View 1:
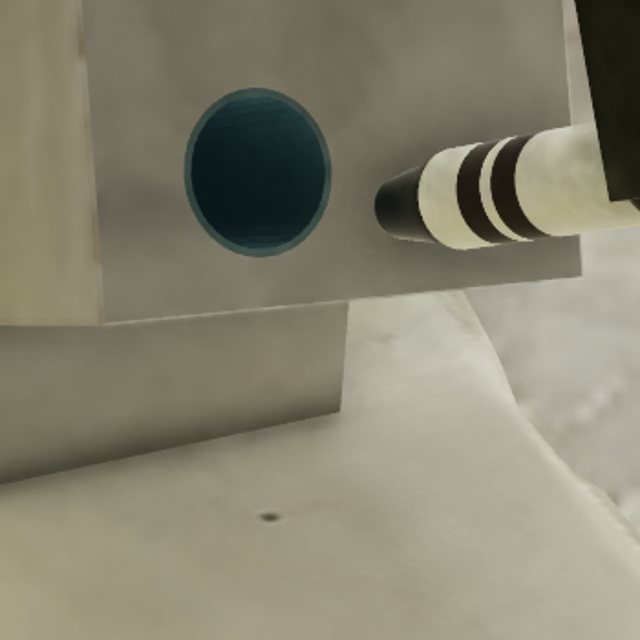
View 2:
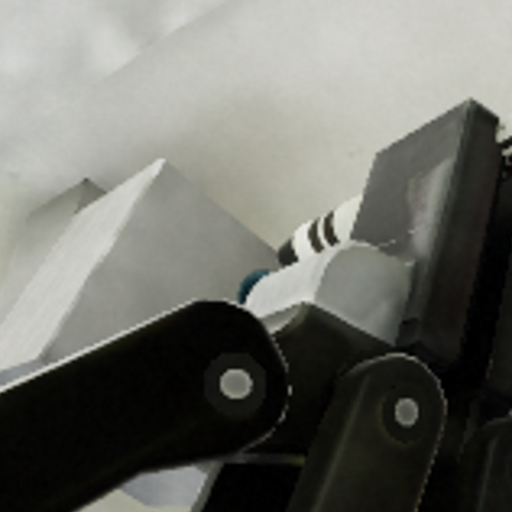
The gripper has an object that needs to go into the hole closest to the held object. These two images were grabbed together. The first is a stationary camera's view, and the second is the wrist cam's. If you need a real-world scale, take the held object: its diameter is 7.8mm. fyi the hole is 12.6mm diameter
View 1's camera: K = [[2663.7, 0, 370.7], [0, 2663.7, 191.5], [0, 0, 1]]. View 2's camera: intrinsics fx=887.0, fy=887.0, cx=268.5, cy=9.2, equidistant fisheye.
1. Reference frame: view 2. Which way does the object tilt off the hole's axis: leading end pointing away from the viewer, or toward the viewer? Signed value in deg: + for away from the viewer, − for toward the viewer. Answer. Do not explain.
5

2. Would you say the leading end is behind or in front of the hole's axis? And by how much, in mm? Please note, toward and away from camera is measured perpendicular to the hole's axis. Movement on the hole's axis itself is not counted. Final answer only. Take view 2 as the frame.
0.6 mm in front

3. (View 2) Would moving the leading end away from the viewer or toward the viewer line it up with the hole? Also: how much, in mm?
0.6 mm away
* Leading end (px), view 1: (392, 209)
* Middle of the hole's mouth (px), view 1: (259, 172)
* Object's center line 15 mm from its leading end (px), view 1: (510, 190)
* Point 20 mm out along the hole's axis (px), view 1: (389, 160)
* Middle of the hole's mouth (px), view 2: (267, 304)
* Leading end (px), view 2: (285, 257)
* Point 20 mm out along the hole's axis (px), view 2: (335, 280)
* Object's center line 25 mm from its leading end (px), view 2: (368, 218)
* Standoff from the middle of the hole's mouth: 10.6 mm
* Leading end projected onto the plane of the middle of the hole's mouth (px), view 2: (252, 271)
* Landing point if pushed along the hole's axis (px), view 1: (324, 213)

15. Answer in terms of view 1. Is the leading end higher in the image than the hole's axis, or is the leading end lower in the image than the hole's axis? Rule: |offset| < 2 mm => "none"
Lower
